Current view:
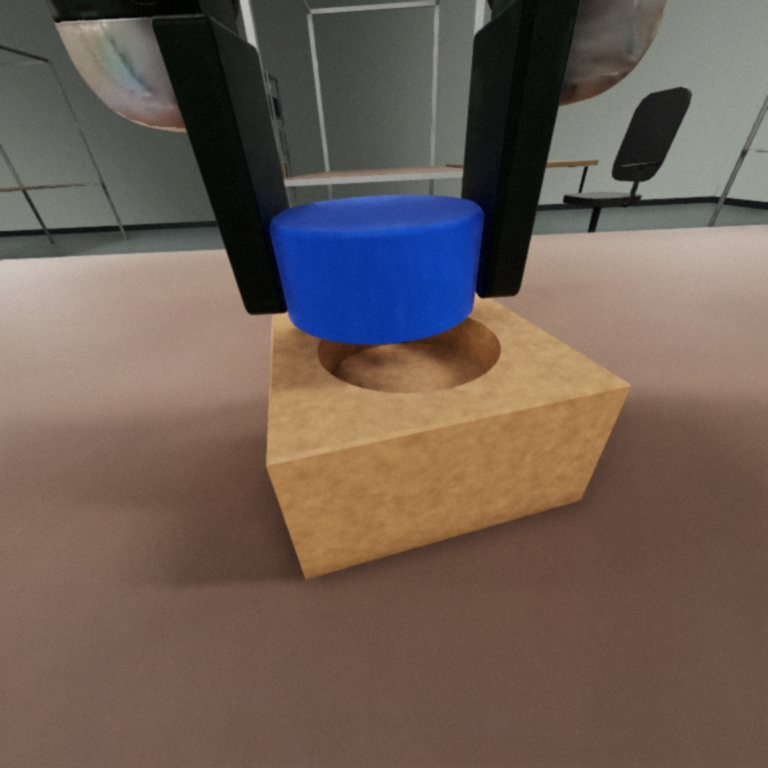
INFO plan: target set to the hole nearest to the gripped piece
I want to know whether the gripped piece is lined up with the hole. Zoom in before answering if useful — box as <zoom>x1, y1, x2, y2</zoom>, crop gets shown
<zoom>180, 60, 600, 480</zoom>
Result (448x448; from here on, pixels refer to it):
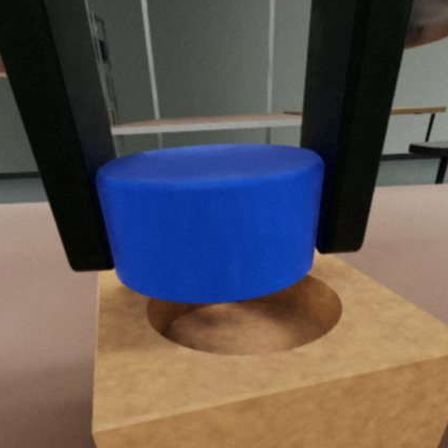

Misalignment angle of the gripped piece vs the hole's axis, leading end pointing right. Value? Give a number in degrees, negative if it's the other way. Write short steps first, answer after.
Leading end at [213, 255]
10 mm back along its center line: [210, 202]
If it were straight, that would be at [210, 201]
The difference has a component of 0.1 px left
At about 5.56 px/mm, that's 0.1 / 5.56 = 0.0 mm
Its top leans asin(0.0 / 10) = 0° that way
Answer: 0

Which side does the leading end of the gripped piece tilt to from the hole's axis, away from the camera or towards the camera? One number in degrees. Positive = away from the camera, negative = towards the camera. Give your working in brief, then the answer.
If it were straight, the gripped piece would be seen about 71° from end-on
It's seen about 68° from end-on
Its top leans 71 - 68 = 3° towards the camera, so its leading end points away from the camera
Answer: 3

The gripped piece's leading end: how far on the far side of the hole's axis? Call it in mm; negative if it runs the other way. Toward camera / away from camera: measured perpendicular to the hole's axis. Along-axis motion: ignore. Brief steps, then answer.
Leading end at [213, 255], hole at [242, 300]
Gap along the axis ≈ 8.6 mm
Pushed straight in, it lands at [215, 295]
Its miss has a component of 5.4 px away from the camera
Scale that way ≈ 2.16 px/mm
Offset = 5.4 / 2.16 = 2.5 mm
Answer: 2.5

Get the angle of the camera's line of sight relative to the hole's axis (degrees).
63°

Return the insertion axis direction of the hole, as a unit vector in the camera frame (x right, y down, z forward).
[0.05, 0.83, 0.55]

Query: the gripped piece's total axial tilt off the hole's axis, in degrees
2°
